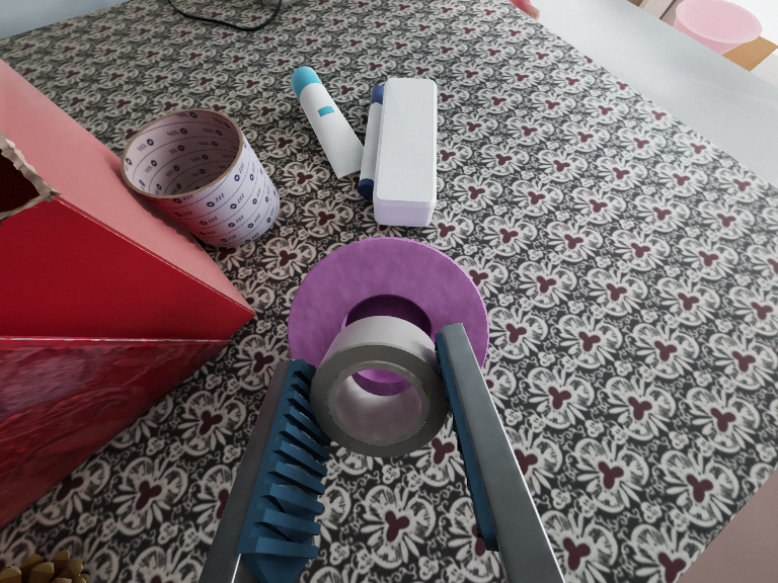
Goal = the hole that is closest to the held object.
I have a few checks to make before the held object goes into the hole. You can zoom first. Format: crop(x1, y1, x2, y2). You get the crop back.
crop(270, 260, 480, 470)
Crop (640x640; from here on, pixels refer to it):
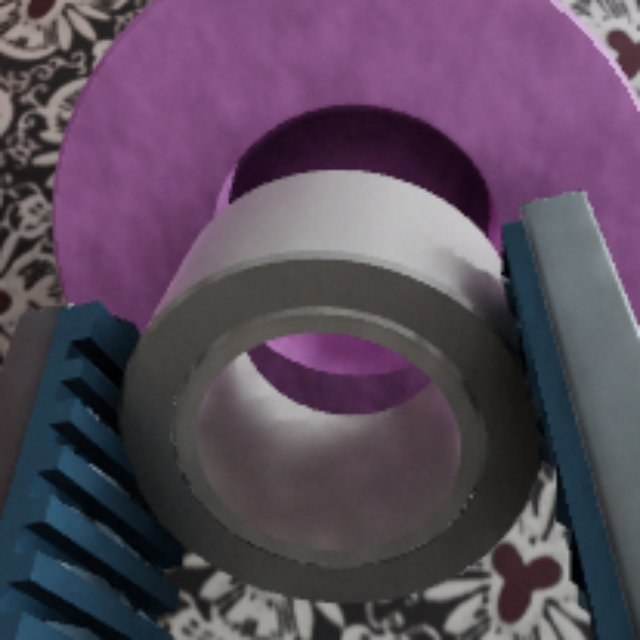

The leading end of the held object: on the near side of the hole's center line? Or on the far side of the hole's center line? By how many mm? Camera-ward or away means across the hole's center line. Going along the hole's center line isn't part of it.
far side, 1.9 mm

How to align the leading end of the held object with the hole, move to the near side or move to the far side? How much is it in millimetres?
near side, 1.9 mm

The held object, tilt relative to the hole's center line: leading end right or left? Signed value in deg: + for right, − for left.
1

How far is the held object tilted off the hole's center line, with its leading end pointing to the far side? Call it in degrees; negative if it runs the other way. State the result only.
-5

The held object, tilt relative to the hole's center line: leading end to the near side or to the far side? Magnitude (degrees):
near side, 5°

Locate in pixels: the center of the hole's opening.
(355, 245)

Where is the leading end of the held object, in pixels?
(344, 327)

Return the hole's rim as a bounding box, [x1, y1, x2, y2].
[212, 105, 499, 374]

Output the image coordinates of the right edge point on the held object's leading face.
(516, 349)

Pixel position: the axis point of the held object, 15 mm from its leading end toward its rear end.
(331, 418)

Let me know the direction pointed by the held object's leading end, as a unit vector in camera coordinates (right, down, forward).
[0.06, -0.30, 0.95]

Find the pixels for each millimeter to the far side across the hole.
6.7

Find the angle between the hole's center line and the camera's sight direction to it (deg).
23°

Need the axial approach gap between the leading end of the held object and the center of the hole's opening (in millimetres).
19.4 mm

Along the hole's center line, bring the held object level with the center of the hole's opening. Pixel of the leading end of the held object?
(352, 257)
